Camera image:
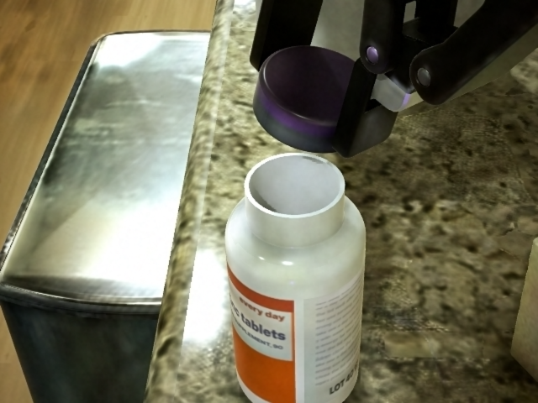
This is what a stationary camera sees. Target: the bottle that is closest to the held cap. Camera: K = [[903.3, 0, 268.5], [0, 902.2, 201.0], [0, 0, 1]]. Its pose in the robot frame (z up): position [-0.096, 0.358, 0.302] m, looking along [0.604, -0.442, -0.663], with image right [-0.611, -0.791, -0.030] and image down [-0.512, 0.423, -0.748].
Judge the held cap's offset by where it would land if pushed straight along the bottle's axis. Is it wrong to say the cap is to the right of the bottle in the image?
No
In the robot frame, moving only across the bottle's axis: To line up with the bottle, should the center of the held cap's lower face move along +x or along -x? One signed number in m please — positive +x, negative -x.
-0.0070
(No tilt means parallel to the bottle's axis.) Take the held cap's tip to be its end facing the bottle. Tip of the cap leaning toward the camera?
No
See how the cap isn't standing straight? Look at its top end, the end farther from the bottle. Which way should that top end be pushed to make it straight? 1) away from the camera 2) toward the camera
1
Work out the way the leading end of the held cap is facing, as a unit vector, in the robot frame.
[0.20, 0.11, -0.97]
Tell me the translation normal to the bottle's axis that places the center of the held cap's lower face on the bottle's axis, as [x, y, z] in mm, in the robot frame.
[-7.0, 12.8, 0.0]
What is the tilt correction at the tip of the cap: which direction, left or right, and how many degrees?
Right, 12.2°
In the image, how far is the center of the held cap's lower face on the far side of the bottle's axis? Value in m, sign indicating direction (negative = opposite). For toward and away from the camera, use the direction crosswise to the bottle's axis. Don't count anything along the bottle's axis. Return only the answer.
0.0135
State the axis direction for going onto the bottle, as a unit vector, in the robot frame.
[0.00, 0.00, -1.00]
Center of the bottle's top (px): (294, 184)
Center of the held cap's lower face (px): (310, 112)
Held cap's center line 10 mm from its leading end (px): (317, 90)
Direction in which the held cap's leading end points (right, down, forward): [-0.18, 0.68, 0.72]
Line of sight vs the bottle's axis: 49.5°
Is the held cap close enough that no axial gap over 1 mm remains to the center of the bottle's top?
No
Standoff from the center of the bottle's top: 0.0197 m
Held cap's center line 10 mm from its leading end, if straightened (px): (310, 88)
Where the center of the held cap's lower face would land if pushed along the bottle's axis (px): (310, 158)
